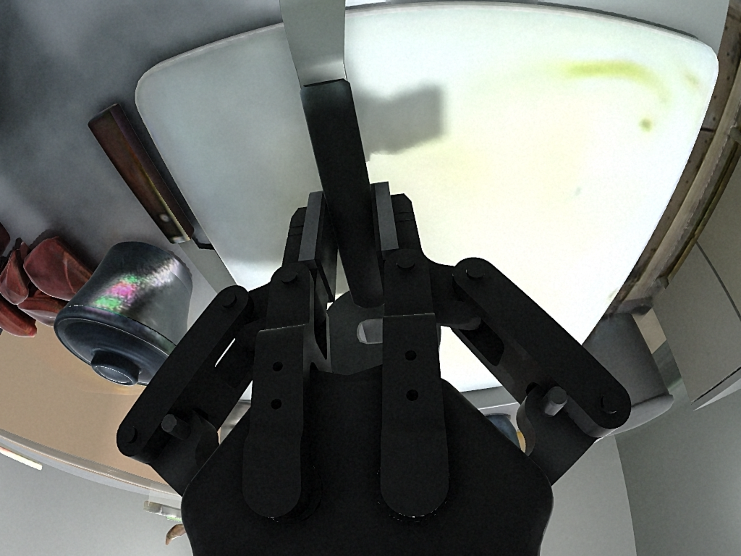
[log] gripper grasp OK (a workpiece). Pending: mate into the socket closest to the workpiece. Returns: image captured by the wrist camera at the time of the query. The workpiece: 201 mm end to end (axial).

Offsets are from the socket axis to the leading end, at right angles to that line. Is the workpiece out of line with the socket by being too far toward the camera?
No

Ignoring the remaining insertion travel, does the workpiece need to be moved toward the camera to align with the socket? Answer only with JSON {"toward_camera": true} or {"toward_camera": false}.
{"toward_camera": true}

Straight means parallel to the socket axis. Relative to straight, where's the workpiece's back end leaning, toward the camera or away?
It's leaning away from the camera.
